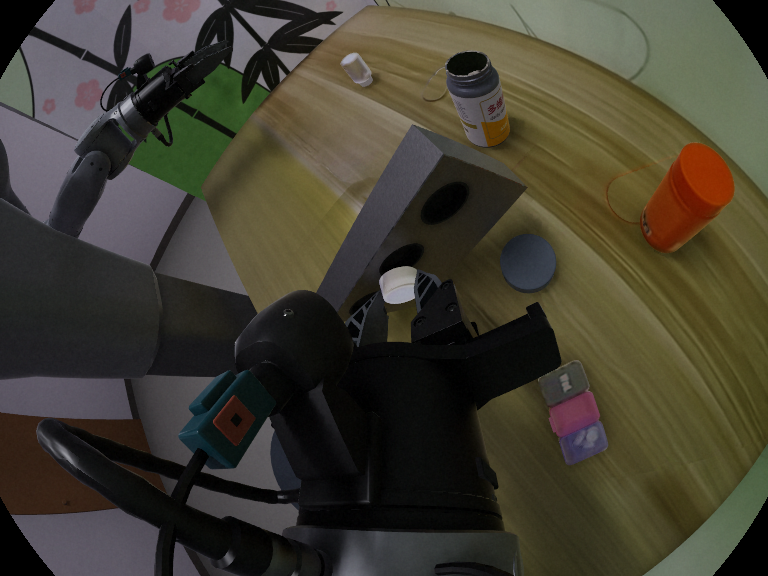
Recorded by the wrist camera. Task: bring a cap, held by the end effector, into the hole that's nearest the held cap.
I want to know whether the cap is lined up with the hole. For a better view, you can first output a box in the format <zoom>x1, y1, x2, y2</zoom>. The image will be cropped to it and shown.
<zoom>350, 220, 450, 320</zoom>
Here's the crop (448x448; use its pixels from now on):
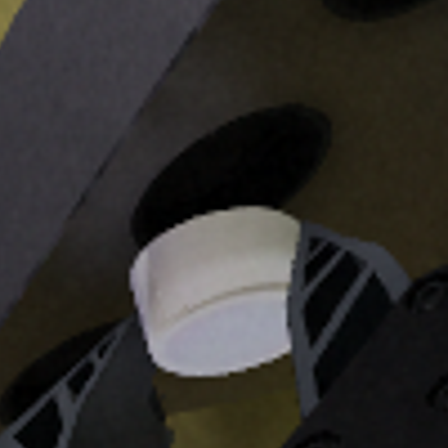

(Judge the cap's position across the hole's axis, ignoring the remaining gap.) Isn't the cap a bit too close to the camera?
No

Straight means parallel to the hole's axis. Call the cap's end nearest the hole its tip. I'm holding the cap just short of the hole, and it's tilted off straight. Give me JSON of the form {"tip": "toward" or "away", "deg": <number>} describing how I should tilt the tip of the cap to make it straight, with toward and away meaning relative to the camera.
{"tip": "toward", "deg": 5}

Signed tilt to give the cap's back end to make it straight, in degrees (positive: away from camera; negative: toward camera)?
+5°

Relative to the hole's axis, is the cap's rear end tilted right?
no

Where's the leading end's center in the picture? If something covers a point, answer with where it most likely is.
(216, 255)

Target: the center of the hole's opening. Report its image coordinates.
(233, 183)

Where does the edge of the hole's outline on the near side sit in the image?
(209, 140)

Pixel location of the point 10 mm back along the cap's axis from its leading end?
(233, 311)

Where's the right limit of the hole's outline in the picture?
(320, 129)

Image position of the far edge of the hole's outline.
(255, 220)

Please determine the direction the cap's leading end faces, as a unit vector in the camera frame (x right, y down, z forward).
[-0.24, -0.86, 0.46]

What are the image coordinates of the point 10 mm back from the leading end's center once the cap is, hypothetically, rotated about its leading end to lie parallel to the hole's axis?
(247, 306)

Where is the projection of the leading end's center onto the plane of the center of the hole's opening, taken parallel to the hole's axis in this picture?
(200, 229)

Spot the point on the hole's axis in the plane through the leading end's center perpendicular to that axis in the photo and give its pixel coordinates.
(250, 209)
